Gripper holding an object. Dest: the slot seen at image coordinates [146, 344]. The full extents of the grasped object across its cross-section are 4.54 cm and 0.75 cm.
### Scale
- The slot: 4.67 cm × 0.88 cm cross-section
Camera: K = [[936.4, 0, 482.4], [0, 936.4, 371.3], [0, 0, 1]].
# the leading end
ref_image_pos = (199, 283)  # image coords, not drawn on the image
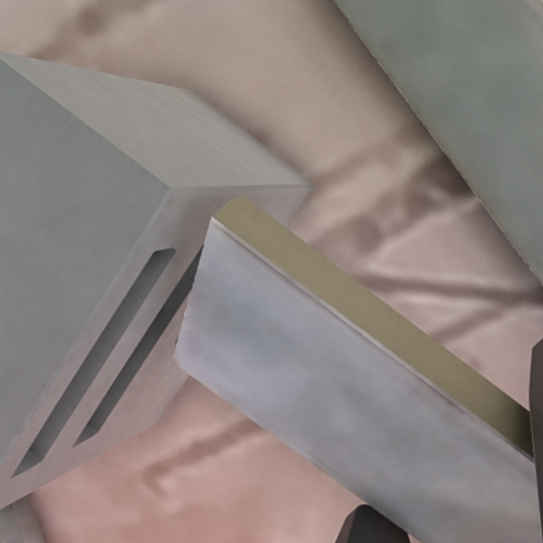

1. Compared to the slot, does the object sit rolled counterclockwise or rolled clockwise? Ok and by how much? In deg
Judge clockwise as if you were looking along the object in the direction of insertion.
Counterclockwise, 39°
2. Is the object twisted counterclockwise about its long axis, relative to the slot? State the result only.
Yes
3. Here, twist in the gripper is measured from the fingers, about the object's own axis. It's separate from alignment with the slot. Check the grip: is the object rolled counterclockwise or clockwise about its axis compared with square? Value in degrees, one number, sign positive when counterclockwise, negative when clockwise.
25
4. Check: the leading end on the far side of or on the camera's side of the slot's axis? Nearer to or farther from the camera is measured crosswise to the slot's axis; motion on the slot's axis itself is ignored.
Camera's side
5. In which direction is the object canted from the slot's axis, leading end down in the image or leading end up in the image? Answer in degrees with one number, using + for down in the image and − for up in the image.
1
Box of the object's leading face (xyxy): [170, 187, 235, 361]
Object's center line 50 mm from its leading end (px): (442, 461)
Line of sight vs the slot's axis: 75°
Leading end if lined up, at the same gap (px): (167, 360)
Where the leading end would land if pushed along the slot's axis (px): (177, 266)
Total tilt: 1°
